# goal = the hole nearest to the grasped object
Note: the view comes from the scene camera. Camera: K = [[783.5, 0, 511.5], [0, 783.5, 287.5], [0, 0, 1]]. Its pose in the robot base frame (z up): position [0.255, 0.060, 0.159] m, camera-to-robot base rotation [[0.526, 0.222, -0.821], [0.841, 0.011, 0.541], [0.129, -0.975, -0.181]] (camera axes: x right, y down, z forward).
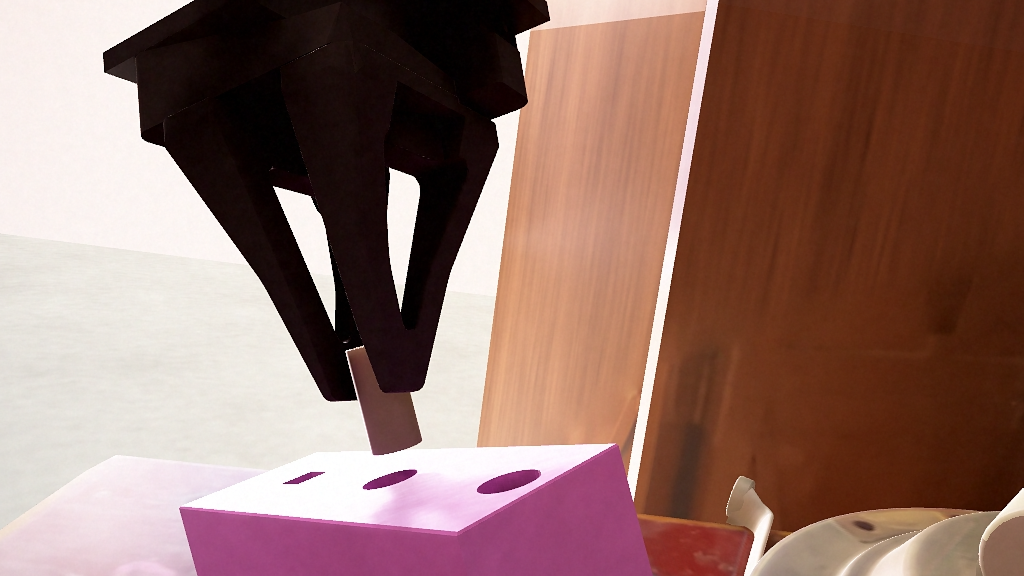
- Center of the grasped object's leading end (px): (397, 447)
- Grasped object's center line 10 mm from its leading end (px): (387, 409)
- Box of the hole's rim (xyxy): [362, 469, 417, 489]
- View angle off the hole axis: 78°
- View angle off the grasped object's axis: 81°
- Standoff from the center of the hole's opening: 7.5 mm
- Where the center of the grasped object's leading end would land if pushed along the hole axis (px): (404, 475)

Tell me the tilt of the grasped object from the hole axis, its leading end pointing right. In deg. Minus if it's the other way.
-1

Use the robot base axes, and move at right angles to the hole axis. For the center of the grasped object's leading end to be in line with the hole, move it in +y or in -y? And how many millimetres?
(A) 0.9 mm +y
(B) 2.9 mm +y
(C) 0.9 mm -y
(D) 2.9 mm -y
D

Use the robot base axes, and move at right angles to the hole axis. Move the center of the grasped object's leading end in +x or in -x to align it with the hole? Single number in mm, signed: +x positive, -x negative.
-2.3

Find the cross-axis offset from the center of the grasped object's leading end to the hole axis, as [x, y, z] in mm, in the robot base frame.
[-2.3, -2.9, -1.6]

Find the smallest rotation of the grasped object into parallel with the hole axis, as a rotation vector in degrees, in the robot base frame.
[1, 1, 0]

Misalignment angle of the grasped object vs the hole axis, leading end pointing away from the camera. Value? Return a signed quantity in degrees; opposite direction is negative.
-1
